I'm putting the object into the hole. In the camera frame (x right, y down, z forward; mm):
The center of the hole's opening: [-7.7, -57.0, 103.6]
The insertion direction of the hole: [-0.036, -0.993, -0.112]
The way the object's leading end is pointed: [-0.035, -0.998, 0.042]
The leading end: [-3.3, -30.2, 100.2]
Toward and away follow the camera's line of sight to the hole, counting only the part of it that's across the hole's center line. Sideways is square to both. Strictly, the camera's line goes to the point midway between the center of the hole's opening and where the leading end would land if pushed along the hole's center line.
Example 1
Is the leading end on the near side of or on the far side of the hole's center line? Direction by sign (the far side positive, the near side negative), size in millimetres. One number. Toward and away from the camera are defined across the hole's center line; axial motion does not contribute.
-6.5

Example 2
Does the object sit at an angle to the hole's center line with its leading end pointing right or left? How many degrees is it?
0 deg

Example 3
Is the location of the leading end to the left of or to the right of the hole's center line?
Right

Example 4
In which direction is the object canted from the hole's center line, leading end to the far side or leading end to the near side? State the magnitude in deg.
9 deg to the far side
